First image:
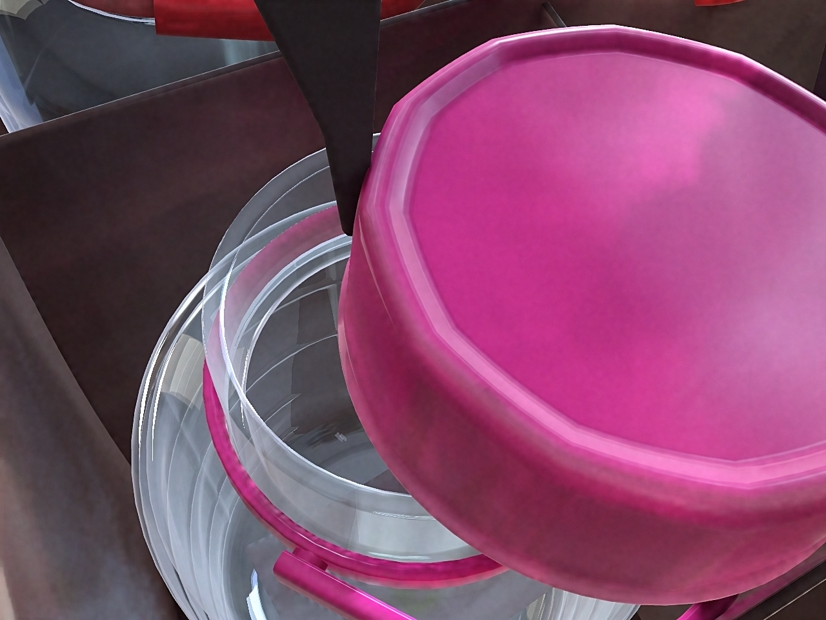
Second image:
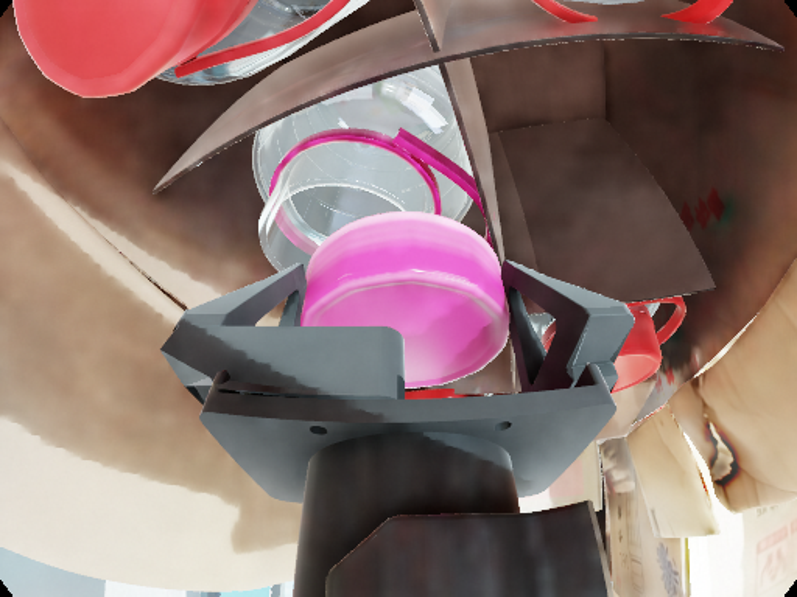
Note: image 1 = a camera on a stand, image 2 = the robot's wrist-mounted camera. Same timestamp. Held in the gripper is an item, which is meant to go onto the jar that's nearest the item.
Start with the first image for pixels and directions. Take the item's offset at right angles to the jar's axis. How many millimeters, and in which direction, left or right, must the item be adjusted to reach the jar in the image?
39 mm, left
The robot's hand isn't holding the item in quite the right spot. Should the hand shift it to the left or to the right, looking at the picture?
It should shift it to the left.
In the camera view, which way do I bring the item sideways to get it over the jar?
To the left
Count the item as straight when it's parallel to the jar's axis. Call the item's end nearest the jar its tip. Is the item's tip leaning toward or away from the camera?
It's leaning toward the camera.
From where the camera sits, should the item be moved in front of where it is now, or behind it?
behind
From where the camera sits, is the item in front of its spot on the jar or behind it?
in front
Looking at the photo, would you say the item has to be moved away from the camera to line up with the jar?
Yes
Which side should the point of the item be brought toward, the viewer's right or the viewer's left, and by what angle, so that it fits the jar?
The viewer's right, 2°
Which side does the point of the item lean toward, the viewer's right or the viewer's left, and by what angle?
The viewer's left, 2°
